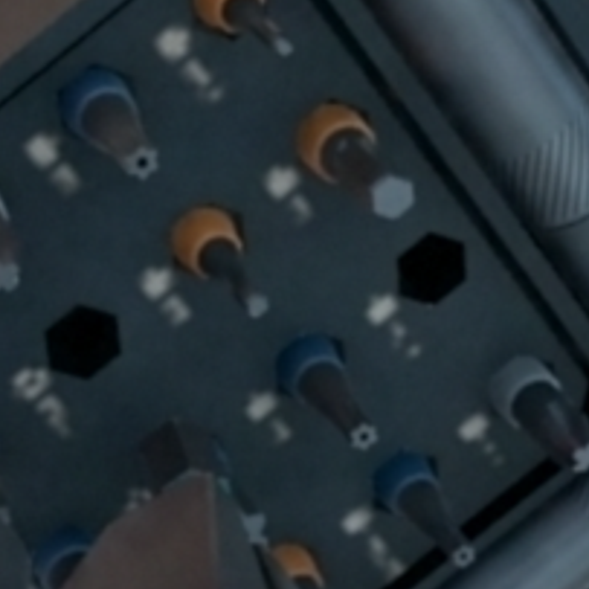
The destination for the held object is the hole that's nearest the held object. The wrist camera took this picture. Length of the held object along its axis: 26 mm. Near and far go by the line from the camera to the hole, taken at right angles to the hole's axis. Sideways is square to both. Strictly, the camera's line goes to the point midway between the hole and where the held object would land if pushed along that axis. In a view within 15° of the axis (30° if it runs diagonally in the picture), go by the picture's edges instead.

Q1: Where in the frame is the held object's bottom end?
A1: [174, 449]
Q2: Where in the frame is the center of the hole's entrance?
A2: [83, 342]
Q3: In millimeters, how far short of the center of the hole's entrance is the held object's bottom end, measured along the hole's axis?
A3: 10.8 mm
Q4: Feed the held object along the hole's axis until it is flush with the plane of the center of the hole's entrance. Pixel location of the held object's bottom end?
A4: [141, 396]
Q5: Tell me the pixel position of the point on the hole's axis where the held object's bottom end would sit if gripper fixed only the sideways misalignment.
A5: [114, 392]
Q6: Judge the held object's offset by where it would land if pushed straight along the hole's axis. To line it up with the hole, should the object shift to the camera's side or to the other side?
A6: the camera's side
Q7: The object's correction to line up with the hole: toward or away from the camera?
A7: Toward
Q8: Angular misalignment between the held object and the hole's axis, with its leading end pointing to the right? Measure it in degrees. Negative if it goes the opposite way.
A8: 6.6
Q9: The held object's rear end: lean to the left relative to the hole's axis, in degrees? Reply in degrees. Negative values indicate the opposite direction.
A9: 6.6
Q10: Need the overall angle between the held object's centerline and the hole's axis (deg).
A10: 6.6°
